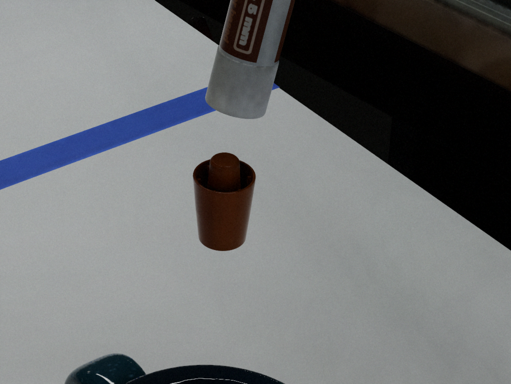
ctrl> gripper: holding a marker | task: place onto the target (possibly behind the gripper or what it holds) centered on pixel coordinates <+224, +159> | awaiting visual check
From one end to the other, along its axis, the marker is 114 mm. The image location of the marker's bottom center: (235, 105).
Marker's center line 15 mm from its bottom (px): (247, 57)
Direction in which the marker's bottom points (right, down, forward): [-0.24, 0.88, 0.41]
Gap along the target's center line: 20 mm
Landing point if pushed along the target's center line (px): (233, 163)
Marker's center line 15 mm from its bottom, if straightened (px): (236, 60)
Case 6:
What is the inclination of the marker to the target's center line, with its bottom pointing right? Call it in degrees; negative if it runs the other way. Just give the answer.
-11.8
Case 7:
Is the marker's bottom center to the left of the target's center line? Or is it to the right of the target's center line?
Right
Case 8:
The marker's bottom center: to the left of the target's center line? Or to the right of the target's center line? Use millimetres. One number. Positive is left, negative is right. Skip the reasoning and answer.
-2
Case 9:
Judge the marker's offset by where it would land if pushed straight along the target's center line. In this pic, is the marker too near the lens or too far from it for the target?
Too near
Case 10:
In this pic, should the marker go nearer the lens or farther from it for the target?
Farther
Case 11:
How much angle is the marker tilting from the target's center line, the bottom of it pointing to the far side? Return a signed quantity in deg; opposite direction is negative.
-10.2
